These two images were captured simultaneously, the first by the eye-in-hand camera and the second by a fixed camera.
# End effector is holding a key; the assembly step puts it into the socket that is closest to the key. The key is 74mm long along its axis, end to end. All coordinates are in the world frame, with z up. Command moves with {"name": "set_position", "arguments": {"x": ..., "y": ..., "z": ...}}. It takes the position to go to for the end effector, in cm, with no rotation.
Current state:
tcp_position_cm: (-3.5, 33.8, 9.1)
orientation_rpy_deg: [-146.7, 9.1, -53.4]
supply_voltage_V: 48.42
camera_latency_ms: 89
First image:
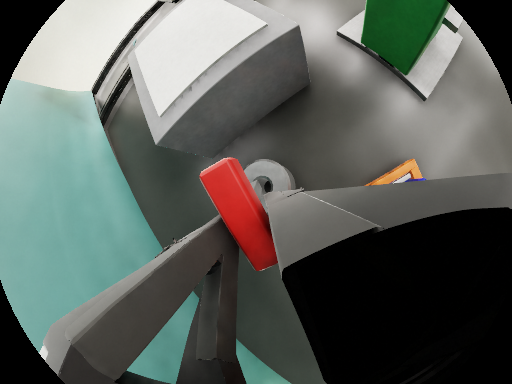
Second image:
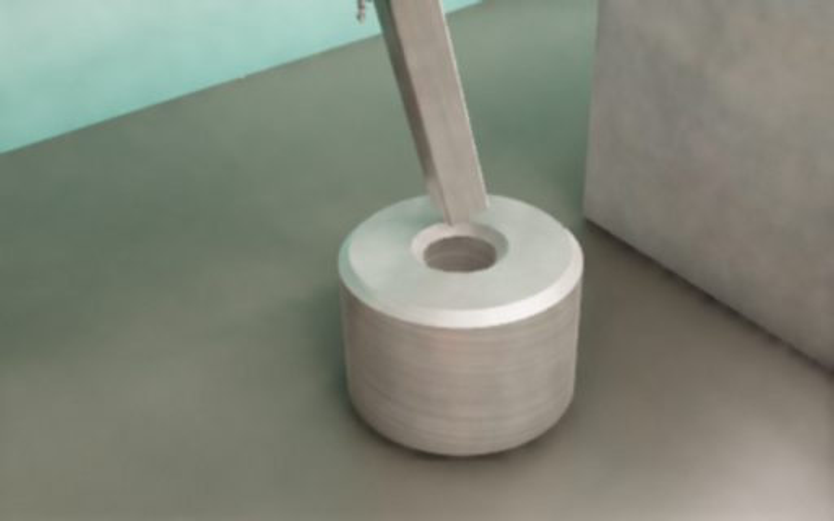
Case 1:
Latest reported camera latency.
89 ms
